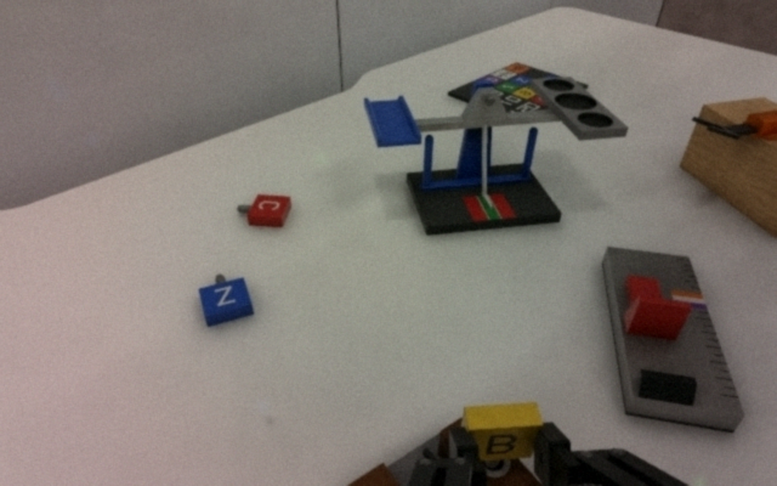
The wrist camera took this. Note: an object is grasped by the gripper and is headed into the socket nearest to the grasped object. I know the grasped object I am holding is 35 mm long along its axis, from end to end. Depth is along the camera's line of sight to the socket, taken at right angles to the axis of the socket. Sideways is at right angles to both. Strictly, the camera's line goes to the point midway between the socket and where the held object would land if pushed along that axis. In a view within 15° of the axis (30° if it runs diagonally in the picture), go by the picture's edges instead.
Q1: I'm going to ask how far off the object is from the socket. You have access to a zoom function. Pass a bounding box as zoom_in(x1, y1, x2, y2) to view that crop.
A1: zoom_in(440, 356, 570, 486)
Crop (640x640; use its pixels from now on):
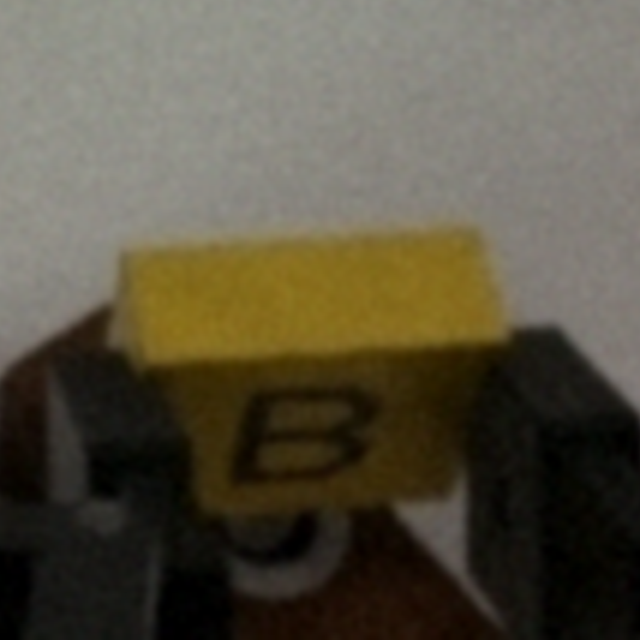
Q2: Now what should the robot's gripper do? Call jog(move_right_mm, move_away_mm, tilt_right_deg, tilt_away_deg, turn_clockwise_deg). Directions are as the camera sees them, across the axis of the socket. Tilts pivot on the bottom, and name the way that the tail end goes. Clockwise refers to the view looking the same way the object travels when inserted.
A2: jog(0.4, 1.8, -1, 4, 0)
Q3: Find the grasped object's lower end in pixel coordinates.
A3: (254, 522)
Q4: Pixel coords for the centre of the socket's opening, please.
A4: (262, 514)
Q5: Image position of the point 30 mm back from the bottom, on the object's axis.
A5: (304, 329)
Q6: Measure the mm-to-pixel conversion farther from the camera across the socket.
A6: 11.2
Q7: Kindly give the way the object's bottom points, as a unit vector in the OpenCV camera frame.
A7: [0.01, 0.74, 0.68]
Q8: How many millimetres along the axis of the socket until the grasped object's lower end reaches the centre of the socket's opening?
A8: 1 mm
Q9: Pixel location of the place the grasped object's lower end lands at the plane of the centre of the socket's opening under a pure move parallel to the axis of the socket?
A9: (252, 531)
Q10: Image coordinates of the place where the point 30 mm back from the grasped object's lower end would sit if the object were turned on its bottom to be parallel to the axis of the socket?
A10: (306, 302)
